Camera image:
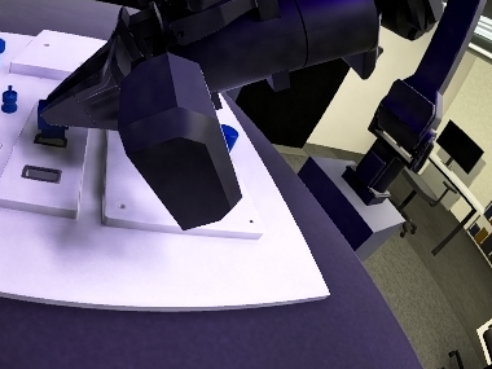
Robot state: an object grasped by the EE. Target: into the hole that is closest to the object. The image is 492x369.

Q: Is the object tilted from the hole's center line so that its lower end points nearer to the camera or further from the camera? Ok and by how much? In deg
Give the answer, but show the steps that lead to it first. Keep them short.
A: Lower end at (53, 135)
10 mm back along its center line: (53, 124)
If it were straight, that would be at (55, 123)
The difference has a component of 1.2 px nearer to the camera
At about 0.78 px/mm, that's 1.2 / 0.78 = 1.5 mm
Its top leans asin(1.5 / 10) = 9° that way, so its lower end points further from the camera
=> 9° further

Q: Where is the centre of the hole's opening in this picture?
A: (51, 139)

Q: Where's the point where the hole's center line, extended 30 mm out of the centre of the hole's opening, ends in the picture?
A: (55, 102)

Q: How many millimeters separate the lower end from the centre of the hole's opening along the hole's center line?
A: 2.5 mm

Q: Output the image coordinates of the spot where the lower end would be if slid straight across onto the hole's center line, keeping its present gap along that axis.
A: (51, 136)

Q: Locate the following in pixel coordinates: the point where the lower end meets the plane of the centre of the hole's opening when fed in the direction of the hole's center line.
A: (53, 137)
